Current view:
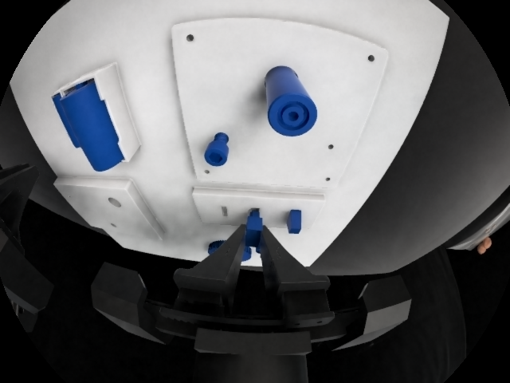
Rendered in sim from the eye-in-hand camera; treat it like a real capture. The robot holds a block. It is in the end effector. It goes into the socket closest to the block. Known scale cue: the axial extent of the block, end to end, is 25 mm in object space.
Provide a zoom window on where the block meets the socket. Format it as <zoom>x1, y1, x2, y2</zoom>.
<zoom>210, 160, 310, 260</zoom>
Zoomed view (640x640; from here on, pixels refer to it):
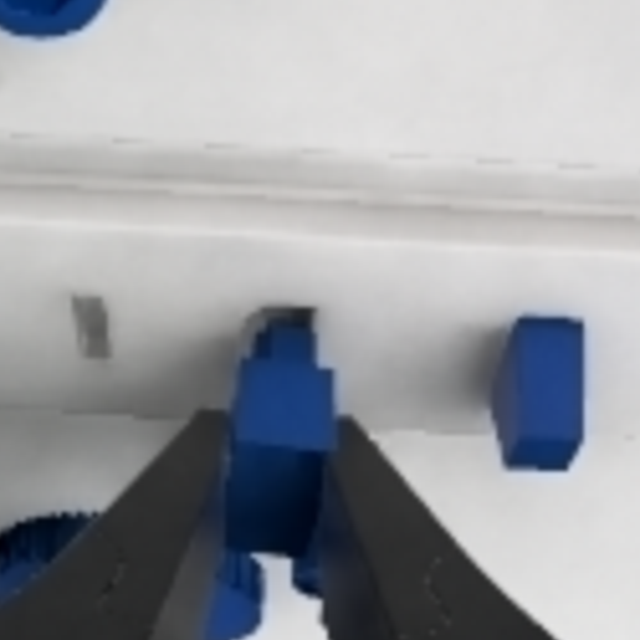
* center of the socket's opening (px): [276, 343]
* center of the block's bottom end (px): [276, 370]
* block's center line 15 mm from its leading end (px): [274, 445]
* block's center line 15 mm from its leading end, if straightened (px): [272, 463]
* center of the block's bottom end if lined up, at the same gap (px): [275, 369]
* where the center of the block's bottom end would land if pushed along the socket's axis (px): [277, 344]

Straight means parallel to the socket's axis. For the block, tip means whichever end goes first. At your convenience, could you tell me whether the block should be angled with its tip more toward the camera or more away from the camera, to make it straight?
Toward

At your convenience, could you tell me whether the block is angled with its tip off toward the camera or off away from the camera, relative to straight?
Away

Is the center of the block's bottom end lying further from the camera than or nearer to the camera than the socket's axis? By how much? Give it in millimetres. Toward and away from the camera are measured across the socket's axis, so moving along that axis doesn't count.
further, 0.2 mm
